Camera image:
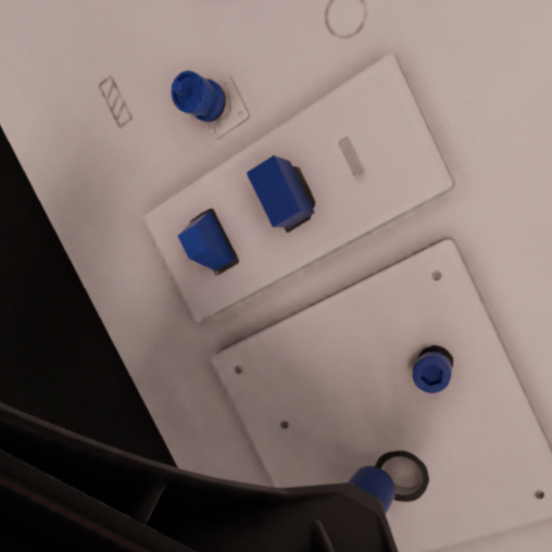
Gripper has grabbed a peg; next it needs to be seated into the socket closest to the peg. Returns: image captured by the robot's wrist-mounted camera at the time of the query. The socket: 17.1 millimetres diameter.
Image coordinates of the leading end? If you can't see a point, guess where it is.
(372, 487)
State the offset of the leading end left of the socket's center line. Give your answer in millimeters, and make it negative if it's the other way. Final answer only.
8
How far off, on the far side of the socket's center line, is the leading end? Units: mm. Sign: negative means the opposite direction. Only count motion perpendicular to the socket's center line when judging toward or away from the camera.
-6
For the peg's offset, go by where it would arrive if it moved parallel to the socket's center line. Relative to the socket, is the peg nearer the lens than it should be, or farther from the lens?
Nearer
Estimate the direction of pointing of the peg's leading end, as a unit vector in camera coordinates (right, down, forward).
[0.33, -0.12, 0.94]
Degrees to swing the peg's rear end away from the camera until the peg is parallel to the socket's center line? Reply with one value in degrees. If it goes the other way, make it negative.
3
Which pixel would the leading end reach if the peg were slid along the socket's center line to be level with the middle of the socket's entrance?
(386, 455)
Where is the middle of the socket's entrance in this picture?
(401, 476)
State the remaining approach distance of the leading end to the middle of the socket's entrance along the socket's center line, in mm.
28 mm
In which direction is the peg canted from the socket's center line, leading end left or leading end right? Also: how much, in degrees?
right, 4 deg
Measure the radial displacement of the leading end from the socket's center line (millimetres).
10 mm
